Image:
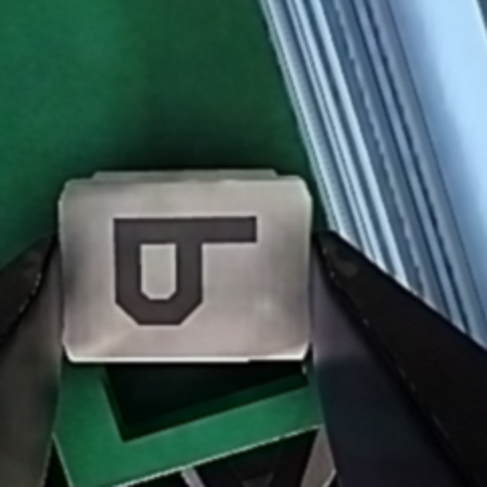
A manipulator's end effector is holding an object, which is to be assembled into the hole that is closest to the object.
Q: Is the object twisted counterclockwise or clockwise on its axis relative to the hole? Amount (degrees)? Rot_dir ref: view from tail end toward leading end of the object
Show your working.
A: Across its leading end, its midline runs from x=96, y=255 to x=275, y=253
Matched to the hole, that would run from x=101, y=281 to x=270, y=227
So it's rolled about 17° clockwise
Final answer: clockwise, 17°

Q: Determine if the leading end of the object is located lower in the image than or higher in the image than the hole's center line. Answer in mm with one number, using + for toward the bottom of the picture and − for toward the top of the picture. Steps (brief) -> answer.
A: Leading end at x=185, y=254, hole at x=186, y=326
Gap along the axis ≈ 3.8 mm
Pushed straight in, it lands at x=185, y=249
Its miss has a component of 77.2 px toward the top of the picture
Scale that way ≈ 7.42 px/mm
Offset = 77.2 / 7.42 = 10.4 mm
Final answer: -10.4

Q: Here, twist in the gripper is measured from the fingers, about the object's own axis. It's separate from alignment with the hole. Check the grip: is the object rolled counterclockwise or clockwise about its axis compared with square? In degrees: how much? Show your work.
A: Across its leading end, its midline runs from x=96, y=255 to x=275, y=253
Square in the fingers, that would run from x=96, y=256 to x=275, y=253
So it's rolled about 0°
Final answer: 0°

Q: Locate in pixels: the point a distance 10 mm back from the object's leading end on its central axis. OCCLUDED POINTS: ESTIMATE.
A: x=185, y=269

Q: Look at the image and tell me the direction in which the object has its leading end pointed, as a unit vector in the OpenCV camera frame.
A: [0.03, -0.09, 1.00]

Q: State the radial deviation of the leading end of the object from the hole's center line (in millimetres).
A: 10.4 mm
